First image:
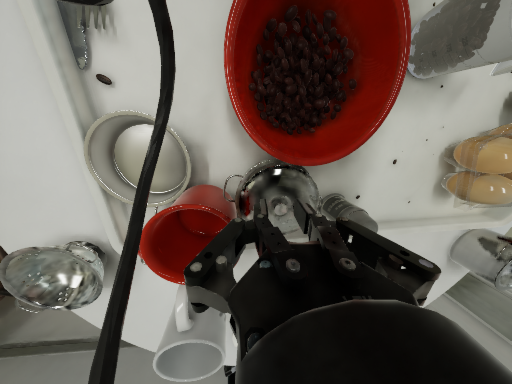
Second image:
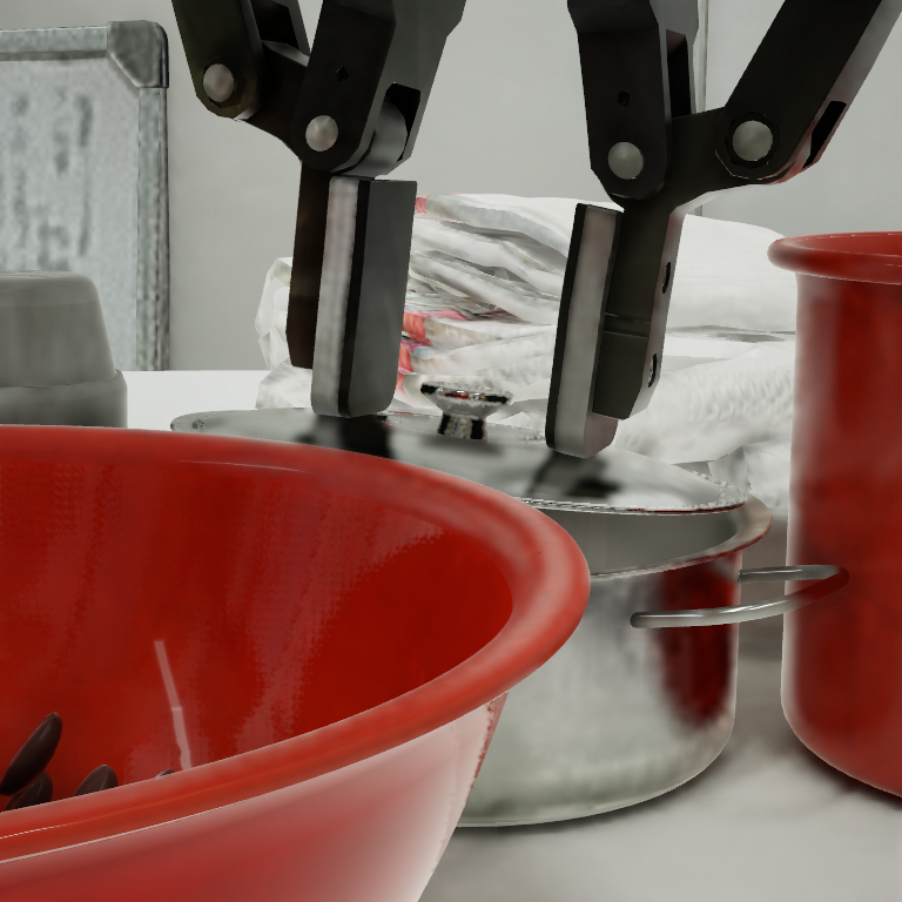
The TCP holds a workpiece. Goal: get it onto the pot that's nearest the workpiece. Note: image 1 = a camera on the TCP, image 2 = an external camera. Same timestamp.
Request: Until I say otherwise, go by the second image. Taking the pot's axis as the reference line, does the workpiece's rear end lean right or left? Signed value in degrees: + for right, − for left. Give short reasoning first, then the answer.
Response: Leading end at (458, 460)
10 mm back along its center line: (466, 399)
If it were straight, that would be at (458, 399)
The difference has a component of 7.8 px right
At about 6.19 px/mm, that's 7.8 / 6.19 = 1.3 mm
Its rear end leans asin(1.3 / 10) = 7° that way, so its leading end points left
So: 7
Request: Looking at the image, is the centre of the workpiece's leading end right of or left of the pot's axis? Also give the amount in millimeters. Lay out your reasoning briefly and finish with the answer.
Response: Leading end at (458, 460), pot at (462, 506)
Gap along the axis ≈ 7.2 mm
Pushed straight on, it lands at (458, 503)
Its miss has a component of 4.3 px left
Scale that way ≈ 6.15 px/mm
Offset = 4.3 / 6.15 = 0.7 mm
So: left, 0.7 mm
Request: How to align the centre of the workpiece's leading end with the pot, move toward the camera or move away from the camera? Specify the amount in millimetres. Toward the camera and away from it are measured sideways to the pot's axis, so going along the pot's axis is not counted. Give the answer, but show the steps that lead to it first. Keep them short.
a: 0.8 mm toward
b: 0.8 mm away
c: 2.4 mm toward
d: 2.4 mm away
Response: The second image: leading end at (458, 460), pot at (462, 506)
The first image: leading end at (279, 204), pot at (276, 200)
Let g be the gap along the axis, d the offset away from the second image's camera, and s the offset to the right in the second image
s ≈ -0.7 mm
In the second image it looks 7.5 mm out along the axis: 0.98 g + 0.21 d = 7.5
In the first image it looks 5.5 mm out along the axis: 0.46 g + 0.86 d - 0.22 s = 5.5
Solving: g = 7.1 mm, d = 2.4 mm
So: c
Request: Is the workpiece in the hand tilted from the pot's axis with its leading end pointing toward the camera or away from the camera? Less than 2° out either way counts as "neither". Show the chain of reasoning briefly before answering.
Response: If it were straight, the workpiece would be seen about 80° from end-on
It's seen about 83° from end-on
Its rear end leans 83 - 80 = 3° away from the camera, so its leading end points toward the camera
So: toward
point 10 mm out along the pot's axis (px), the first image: (278, 203)
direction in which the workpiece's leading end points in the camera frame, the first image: [-0.04, -0.43, 0.90]
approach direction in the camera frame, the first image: [-0.13, -0.33, 0.93]
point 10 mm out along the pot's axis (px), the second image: (463, 445)
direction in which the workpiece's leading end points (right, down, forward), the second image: [-0.13, 0.99, 0.11]
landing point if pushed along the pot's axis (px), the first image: (277, 201)
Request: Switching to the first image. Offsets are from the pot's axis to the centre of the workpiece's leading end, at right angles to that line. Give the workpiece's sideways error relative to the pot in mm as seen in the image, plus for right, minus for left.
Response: +1.5 mm
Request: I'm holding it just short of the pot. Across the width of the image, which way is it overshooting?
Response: To the right.
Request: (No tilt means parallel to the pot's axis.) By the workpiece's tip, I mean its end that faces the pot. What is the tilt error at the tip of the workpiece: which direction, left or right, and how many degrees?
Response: Right, 6°
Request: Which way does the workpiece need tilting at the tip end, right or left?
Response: Left
